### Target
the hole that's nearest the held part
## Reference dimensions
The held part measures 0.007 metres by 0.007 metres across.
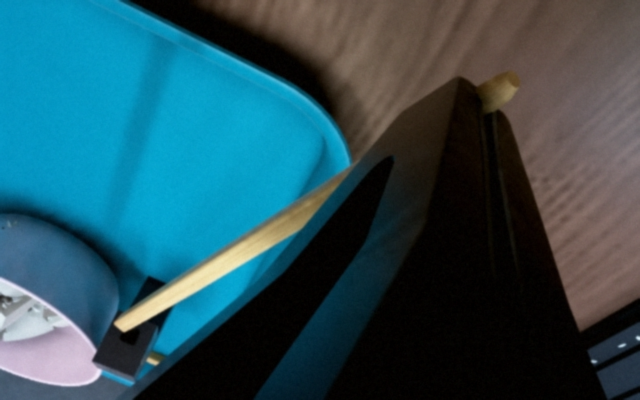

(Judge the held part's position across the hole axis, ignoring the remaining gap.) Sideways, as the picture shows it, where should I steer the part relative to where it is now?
Further right

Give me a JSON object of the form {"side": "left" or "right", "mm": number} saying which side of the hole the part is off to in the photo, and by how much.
{"side": "left", "mm": 3}

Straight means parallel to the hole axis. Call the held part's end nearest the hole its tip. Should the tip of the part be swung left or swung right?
It should be swung right.

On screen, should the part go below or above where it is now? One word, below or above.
below

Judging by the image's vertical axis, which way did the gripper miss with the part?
Up

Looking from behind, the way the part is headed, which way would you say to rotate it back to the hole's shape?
Counterclockwise.

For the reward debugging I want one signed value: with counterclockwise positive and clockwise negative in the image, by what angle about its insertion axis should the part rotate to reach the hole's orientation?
15°

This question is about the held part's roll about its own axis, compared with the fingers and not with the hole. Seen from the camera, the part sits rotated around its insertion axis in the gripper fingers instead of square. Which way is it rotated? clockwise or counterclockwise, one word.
clockwise

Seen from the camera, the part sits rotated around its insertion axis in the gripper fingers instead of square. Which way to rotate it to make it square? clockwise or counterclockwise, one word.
counterclockwise
